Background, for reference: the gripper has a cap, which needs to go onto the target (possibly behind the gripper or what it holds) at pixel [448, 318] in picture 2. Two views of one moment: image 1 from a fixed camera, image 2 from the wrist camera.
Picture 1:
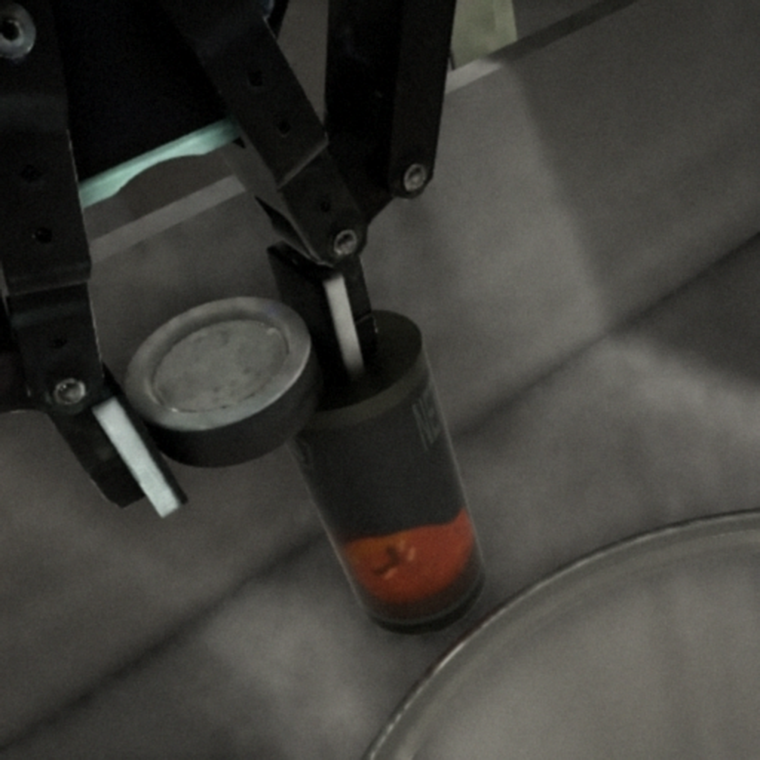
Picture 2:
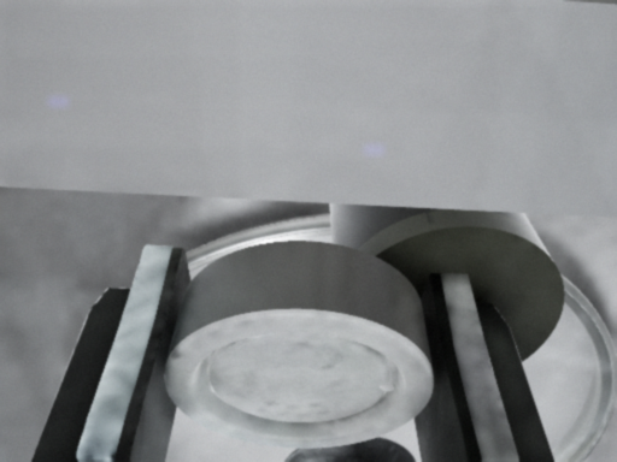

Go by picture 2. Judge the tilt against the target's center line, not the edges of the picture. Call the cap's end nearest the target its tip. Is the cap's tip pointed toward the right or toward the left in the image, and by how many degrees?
Toward the right, 3°

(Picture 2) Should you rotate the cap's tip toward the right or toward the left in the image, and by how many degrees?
Toward the left, 3°

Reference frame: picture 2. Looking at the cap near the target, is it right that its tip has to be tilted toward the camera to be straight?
No

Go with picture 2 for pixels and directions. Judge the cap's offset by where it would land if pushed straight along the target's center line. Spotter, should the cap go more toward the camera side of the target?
No

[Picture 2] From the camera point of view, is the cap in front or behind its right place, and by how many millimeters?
In front, 8 mm

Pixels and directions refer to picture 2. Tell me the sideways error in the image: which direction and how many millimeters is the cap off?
Left, 25 mm

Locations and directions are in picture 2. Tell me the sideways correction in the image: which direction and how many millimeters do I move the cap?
Right, 25 mm

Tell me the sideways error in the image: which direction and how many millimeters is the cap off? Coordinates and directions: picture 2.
Left, 25 mm
